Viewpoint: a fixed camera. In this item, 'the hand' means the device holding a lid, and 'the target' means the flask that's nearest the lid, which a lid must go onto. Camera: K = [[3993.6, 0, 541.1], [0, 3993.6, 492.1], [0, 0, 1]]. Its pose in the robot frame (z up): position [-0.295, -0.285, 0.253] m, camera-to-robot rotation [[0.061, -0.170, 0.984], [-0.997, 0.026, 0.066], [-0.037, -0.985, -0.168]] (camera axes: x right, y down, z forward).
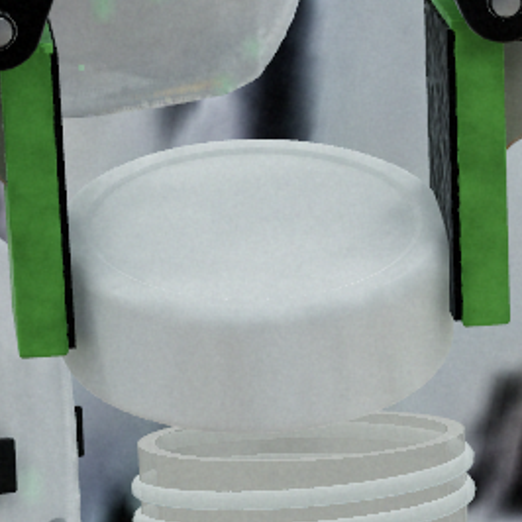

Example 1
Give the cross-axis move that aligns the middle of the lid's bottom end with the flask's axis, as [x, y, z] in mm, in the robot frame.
[-0.2, -5.3, 0.0]
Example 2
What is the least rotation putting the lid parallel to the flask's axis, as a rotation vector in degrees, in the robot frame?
[-4, 21, 0]
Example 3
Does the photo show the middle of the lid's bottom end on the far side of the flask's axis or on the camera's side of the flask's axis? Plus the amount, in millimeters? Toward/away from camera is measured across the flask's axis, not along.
0.9 mm to the far side
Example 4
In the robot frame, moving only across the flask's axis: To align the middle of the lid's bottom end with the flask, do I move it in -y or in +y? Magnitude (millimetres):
5.3 mm -y
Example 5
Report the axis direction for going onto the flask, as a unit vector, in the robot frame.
[0.00, 0.00, -1.00]
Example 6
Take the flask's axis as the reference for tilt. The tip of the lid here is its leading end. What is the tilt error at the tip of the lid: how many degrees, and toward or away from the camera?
21° away from the camera
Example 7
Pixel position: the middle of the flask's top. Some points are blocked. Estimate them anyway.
(299, 435)
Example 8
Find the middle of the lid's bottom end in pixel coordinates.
(256, 340)
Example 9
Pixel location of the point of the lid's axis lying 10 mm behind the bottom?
(255, 276)
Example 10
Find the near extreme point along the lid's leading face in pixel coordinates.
(258, 437)
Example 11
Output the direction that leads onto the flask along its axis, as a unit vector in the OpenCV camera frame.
[0.04, 0.99, 0.17]
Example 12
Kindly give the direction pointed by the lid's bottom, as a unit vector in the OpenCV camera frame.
[-0.01, 0.86, 0.51]
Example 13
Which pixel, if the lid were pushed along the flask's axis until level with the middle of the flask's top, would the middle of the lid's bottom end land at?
(261, 435)
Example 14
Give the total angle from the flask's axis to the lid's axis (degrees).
21
